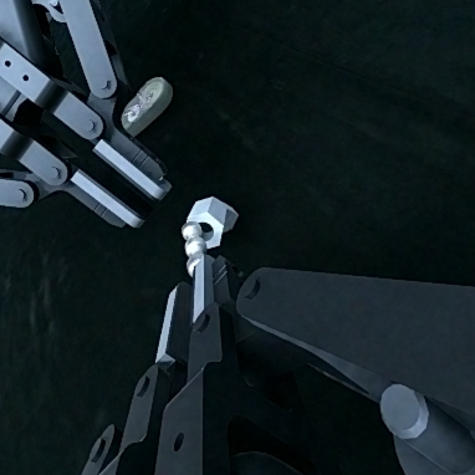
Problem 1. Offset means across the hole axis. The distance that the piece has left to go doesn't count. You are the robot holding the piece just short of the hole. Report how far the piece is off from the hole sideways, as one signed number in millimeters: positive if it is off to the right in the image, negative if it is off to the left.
-7 mm

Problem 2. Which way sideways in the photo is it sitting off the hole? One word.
left

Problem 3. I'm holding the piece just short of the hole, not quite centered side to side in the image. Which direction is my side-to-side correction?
Rightward.

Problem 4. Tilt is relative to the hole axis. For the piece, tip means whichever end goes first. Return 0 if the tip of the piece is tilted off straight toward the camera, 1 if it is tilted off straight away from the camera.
0

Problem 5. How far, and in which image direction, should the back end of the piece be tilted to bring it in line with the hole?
19° to the left
